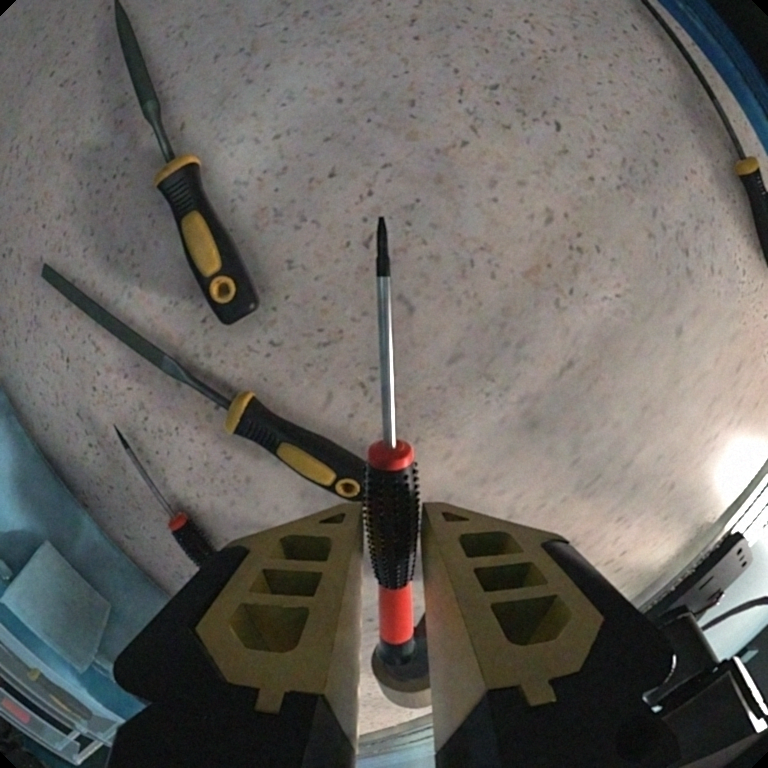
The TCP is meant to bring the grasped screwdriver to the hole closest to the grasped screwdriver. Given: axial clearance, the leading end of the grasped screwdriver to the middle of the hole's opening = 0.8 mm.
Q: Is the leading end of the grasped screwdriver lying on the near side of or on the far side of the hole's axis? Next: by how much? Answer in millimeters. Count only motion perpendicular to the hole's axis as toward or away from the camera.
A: 4.3 mm to the far side

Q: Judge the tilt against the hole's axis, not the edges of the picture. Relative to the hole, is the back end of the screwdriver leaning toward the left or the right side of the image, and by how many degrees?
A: Toward the right side, 7 degrees

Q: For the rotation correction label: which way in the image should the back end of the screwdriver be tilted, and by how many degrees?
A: Left, 7°

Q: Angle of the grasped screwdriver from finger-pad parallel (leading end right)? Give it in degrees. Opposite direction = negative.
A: 1

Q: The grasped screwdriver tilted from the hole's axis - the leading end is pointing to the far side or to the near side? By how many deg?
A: 2° to the far side

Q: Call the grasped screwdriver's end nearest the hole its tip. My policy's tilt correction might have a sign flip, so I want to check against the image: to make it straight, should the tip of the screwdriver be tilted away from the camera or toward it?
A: The tip should be tilted toward the camera.

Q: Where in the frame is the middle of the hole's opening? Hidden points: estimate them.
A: (411, 658)

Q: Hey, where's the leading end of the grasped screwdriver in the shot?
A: (396, 651)

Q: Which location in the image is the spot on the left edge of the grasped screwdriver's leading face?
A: (377, 655)

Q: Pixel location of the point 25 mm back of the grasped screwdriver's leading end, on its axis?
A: (395, 619)

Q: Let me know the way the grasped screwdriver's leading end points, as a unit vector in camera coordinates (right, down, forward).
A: [0.04, 0.94, 0.34]

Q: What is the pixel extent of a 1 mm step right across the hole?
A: 2.6

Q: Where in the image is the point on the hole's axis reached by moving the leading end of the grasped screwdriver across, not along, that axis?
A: (411, 657)

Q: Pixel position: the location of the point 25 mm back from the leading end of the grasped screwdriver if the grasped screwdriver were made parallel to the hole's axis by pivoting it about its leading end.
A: (386, 619)

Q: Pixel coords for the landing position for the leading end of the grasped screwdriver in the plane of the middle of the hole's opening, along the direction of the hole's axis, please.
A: (396, 652)

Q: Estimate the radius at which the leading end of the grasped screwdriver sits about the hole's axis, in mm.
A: 6.4
